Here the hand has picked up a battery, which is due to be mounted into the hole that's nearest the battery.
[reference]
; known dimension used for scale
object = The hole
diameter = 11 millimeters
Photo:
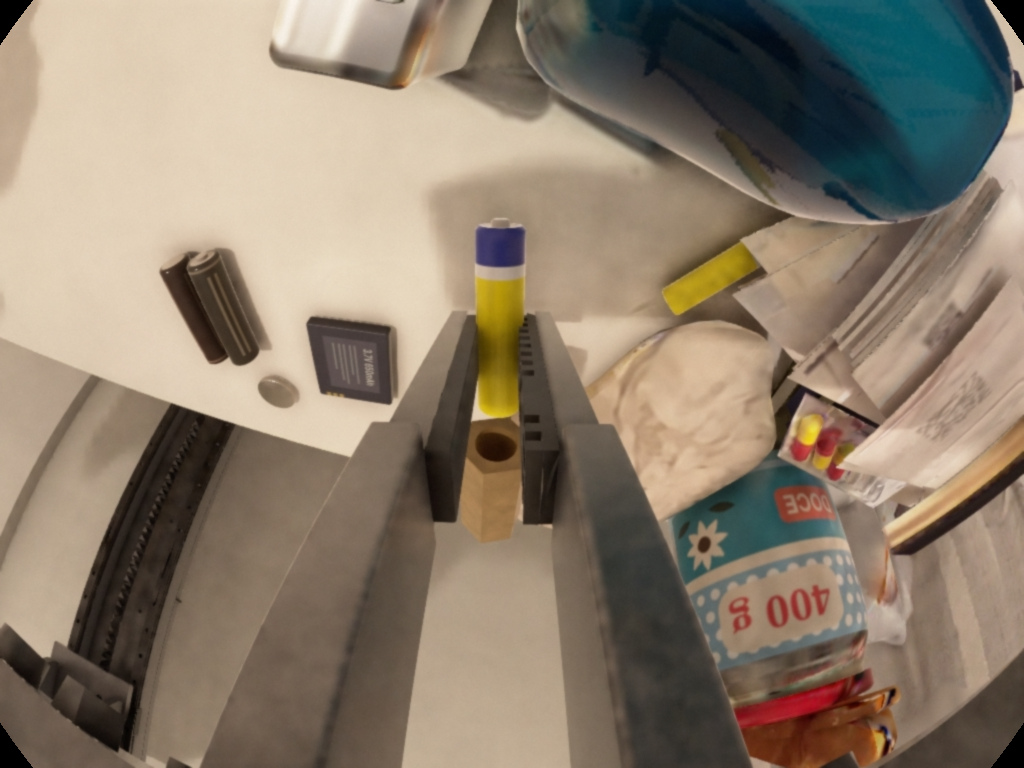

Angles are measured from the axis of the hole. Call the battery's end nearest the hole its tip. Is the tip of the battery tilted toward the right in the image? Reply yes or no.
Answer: yes
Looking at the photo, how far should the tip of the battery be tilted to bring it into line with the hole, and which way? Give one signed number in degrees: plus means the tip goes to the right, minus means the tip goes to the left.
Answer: -3.9°
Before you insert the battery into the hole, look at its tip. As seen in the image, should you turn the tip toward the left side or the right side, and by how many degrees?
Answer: The left side, 3.9 degrees
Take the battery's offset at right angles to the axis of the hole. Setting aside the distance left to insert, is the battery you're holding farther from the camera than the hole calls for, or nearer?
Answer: Farther
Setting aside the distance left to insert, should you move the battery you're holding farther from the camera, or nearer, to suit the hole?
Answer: Nearer
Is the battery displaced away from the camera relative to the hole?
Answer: Yes
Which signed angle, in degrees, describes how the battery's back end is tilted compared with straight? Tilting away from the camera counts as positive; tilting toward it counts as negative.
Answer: +16.7°
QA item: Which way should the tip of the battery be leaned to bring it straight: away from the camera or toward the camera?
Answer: The tip should be leaned 16.7° away from the camera.
